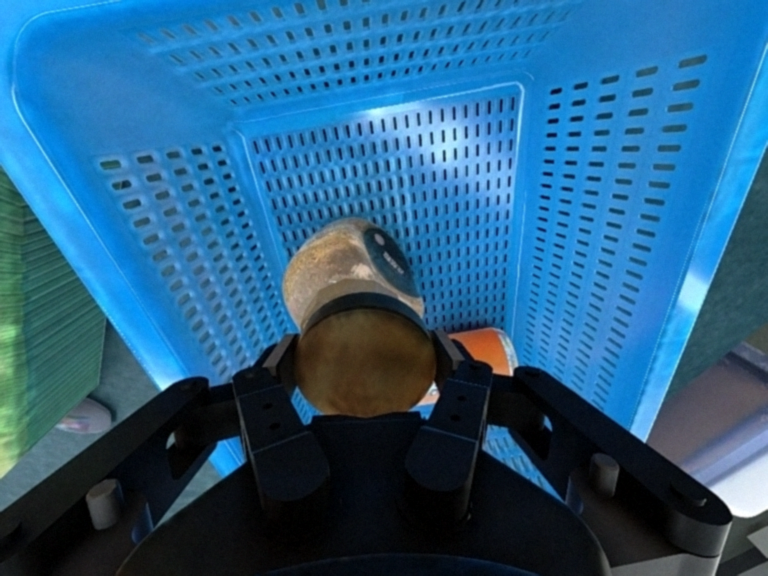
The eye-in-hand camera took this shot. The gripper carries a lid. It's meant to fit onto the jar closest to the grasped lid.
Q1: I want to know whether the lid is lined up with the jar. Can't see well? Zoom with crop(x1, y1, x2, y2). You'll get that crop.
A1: crop(250, 240, 480, 470)
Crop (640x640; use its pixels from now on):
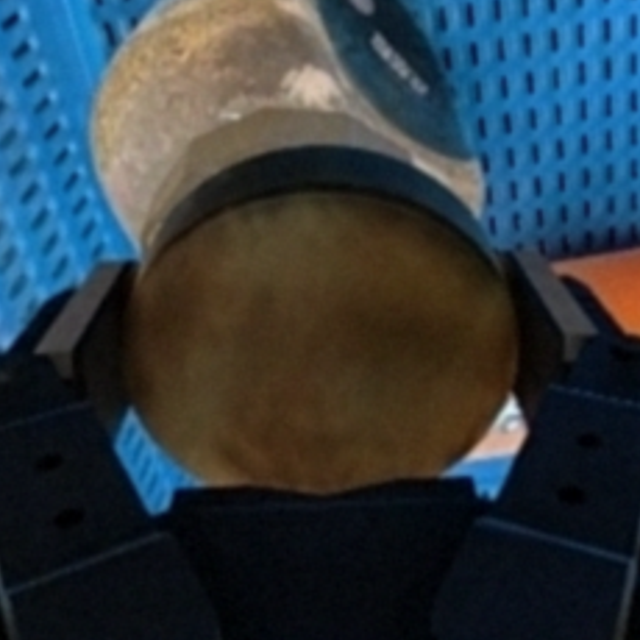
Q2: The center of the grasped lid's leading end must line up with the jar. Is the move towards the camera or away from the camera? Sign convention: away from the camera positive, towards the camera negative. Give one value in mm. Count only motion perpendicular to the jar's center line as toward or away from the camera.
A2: -0.9
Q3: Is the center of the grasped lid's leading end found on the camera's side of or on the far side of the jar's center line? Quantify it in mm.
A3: far side, 0.9 mm
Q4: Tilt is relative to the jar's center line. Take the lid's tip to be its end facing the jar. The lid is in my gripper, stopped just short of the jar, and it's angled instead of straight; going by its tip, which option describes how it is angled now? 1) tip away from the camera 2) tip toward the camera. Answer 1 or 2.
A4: 1
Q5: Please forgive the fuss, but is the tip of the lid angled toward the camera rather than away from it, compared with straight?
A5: No
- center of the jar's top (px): (294, 276)
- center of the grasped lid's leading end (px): (322, 305)
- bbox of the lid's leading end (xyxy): [140, 141, 499, 444]
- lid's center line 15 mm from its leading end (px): (322, 357)
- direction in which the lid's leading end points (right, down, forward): [-0.06, -0.39, 0.92]
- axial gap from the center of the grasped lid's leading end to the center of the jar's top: 7.6 mm
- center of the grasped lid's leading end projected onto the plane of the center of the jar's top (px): (321, 279)
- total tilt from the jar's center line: 5°
